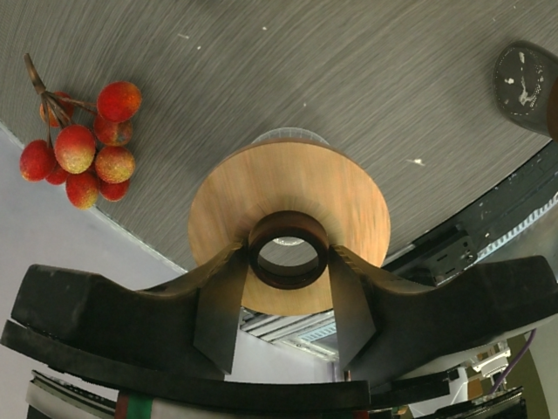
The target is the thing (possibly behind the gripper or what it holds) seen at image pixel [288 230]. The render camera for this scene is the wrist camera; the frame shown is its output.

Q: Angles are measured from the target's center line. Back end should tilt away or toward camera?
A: away
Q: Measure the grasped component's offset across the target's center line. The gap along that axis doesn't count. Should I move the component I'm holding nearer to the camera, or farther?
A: I should move it farther.
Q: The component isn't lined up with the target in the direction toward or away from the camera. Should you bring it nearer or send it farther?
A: Farther
